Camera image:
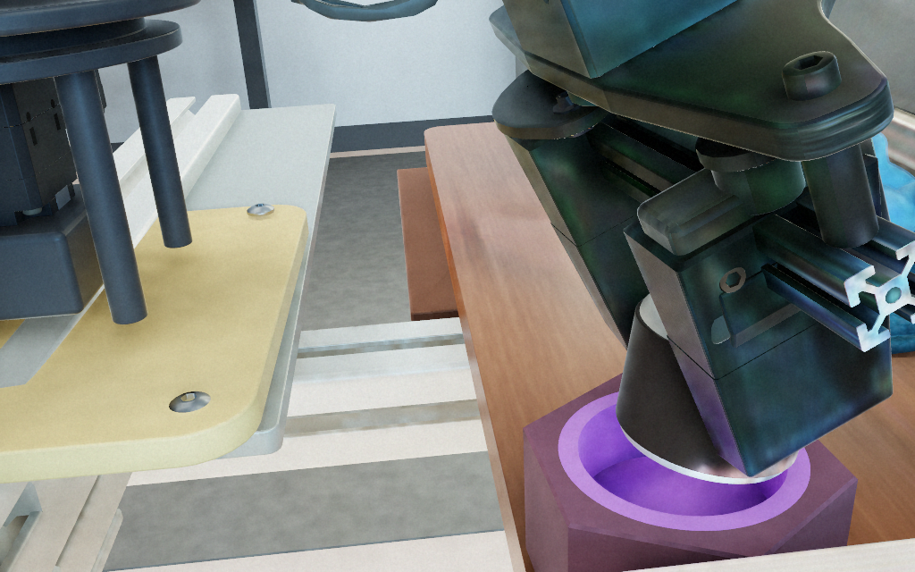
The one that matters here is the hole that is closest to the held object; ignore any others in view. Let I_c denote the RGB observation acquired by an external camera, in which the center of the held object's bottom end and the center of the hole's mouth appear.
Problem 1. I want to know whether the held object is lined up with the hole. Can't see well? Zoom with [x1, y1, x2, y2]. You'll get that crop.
[460, 122, 910, 572]
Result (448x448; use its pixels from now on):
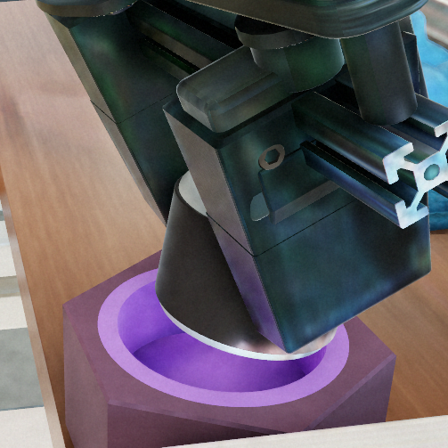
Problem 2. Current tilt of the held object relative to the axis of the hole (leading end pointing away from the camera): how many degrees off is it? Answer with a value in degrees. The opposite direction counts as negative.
-5.2
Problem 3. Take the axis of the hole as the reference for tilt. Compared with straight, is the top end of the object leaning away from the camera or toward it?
Away
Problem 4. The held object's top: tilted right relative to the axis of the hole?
Yes
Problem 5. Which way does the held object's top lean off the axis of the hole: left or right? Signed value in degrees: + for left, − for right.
-8.1
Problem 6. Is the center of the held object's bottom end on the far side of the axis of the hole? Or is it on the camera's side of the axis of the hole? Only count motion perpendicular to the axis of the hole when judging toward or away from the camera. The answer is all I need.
Camera's side
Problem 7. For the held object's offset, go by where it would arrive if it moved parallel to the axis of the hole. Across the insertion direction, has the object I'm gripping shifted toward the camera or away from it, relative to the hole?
It has shifted toward the camera.
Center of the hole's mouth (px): (219, 325)
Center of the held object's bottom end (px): (240, 314)
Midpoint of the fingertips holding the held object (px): (273, 258)
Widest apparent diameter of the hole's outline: 210 px
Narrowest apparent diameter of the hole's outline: 118 px
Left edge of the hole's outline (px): (118, 314)
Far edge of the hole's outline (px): (224, 273)
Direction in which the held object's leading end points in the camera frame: [-0.11, 0.93, 0.36]
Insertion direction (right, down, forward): [0.05, 0.91, 0.41]
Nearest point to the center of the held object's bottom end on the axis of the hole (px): (220, 307)
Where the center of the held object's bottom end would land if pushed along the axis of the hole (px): (239, 333)
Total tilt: 9.6°
